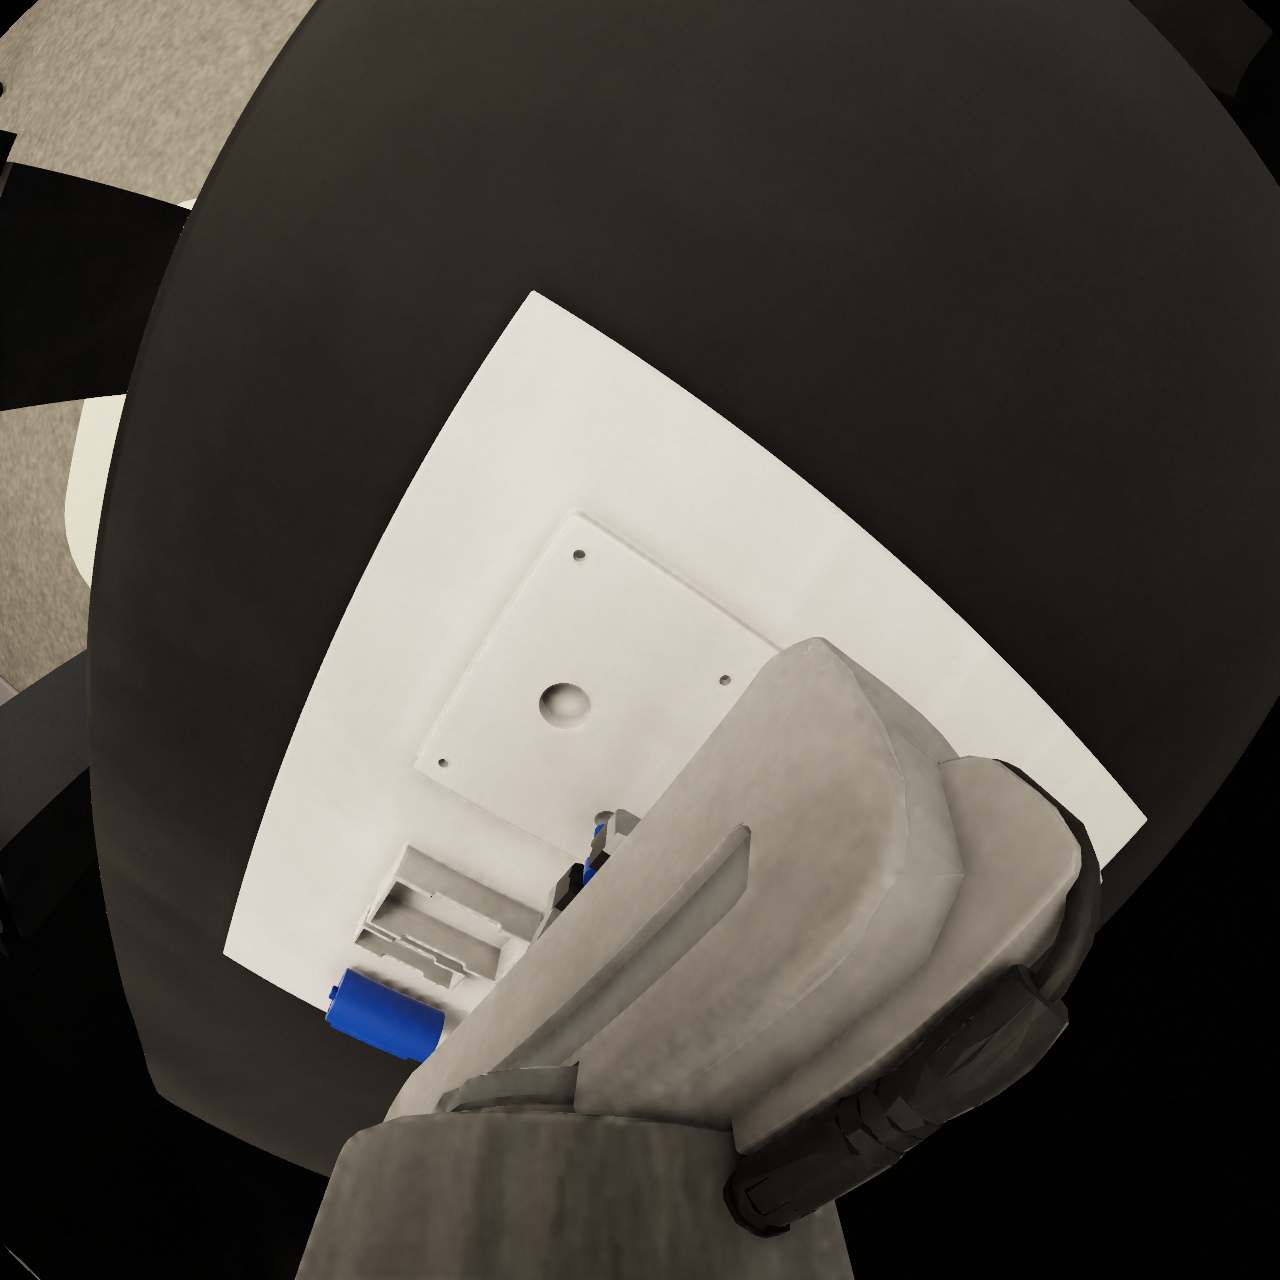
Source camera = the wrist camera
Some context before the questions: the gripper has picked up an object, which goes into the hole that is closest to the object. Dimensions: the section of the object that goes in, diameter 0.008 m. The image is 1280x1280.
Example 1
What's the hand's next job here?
Tilt the object's back end 7° to the far side, pivoting on its leading end. Shift the object 2.0 mm to the far side. Then push it straight in.
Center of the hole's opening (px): (606, 820)
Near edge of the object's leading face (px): (606, 823)
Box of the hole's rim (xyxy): [594, 811, 619, 829]
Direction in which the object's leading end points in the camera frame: [-0.02, -0.26, 0.97]
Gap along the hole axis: 9.3 mm
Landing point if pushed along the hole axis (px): (606, 816)
